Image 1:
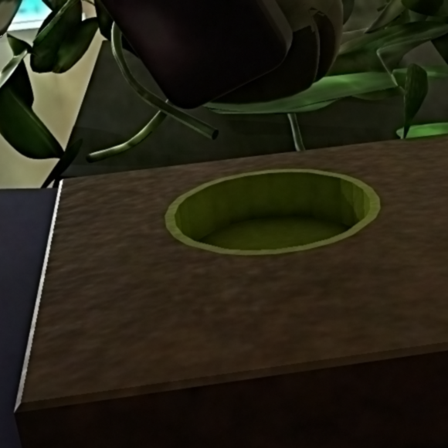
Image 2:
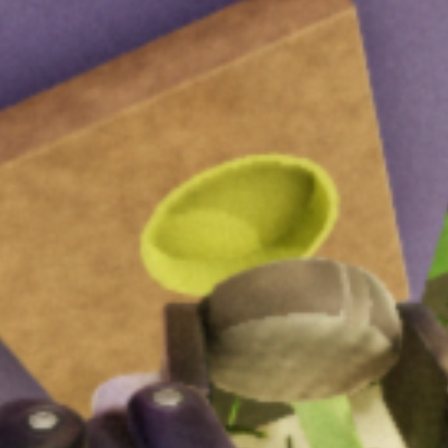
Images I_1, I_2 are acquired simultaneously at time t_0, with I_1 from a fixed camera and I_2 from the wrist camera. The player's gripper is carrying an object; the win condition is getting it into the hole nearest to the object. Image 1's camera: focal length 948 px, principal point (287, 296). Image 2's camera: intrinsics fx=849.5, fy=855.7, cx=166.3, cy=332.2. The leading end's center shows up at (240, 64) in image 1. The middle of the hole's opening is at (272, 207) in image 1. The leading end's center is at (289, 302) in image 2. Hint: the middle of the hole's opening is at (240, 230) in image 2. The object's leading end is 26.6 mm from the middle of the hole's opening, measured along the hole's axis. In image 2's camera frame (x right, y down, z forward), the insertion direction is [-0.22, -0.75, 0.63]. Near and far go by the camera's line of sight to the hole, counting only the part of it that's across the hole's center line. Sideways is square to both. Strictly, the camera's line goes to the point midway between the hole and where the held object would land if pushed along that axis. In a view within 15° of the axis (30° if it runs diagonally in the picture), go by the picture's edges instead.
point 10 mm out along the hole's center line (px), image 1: (267, 156)
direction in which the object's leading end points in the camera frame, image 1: [-0.01, 0.78, 0.62]
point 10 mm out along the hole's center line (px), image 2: (252, 261)
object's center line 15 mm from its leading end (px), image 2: (296, 366)
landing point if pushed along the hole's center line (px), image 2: (252, 215)
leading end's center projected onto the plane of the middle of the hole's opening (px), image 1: (253, 202)
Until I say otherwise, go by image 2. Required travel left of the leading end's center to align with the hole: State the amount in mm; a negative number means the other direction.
3.8
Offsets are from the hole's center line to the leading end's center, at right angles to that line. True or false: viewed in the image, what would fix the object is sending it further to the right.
False
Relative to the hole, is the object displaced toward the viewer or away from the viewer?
Toward the viewer
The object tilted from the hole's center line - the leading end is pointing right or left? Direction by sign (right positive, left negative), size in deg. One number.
14
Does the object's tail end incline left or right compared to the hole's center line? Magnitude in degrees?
left, 14°
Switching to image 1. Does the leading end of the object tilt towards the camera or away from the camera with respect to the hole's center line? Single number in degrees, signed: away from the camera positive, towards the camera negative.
13
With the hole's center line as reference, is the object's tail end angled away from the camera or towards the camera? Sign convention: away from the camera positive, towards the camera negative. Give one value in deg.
-13
